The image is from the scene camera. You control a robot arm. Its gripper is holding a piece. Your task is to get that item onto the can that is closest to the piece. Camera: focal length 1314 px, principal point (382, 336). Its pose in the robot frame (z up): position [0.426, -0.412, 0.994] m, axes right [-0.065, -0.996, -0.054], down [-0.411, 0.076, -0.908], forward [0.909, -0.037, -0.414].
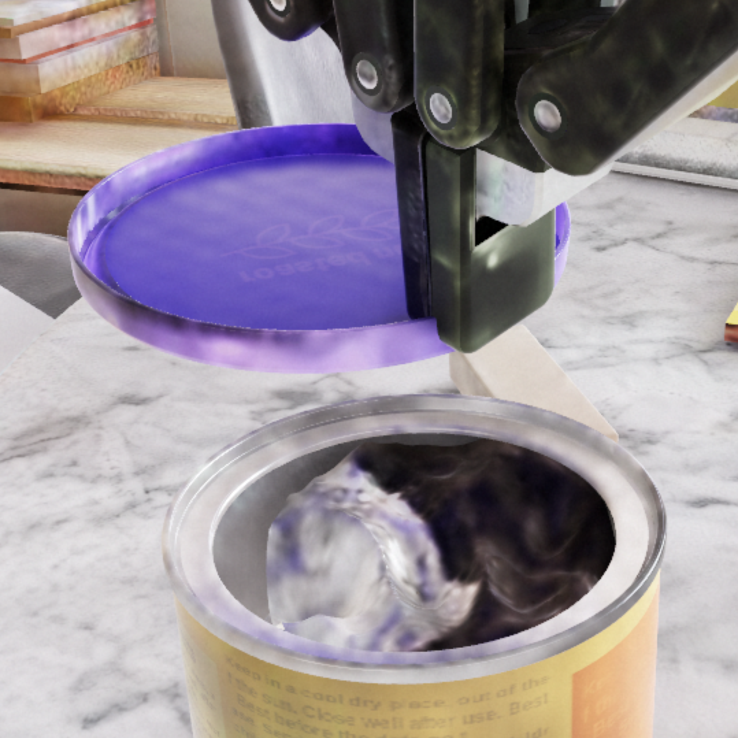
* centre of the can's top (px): (411, 506)
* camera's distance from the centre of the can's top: 22.8 cm
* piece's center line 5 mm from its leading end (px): (321, 228)
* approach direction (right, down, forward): [0.05, 0.91, 0.41]
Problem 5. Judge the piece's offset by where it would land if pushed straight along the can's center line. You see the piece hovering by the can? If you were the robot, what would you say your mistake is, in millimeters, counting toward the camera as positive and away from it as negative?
-25.4 mm
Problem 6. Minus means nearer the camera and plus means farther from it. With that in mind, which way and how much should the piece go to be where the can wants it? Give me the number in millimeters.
-25.4 mm
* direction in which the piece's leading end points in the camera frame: [0.01, 0.87, 0.49]
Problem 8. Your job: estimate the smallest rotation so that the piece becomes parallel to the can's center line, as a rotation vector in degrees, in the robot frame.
[-2, 5, 0]
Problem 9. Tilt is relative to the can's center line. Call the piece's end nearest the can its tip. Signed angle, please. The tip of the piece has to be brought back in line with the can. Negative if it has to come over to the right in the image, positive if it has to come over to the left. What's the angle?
-2°
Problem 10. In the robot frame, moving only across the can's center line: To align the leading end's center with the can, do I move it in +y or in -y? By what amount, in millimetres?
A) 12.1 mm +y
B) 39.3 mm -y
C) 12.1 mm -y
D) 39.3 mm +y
C
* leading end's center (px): (322, 253)
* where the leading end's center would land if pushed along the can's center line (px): (336, 439)
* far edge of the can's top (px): (398, 392)
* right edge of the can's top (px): (661, 489)
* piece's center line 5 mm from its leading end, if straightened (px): (319, 227)
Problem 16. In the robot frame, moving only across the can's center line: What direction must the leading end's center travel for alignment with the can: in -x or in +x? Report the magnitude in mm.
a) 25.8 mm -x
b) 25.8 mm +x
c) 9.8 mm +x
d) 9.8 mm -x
a
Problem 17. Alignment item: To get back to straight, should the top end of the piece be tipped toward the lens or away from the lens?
The top end should be tipped 5° away from the lens.
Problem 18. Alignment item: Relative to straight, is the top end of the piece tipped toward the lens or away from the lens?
The top end is tipped 5° toward the lens.
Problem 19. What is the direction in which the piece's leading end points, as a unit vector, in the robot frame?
[0.09, 0.04, -1.00]
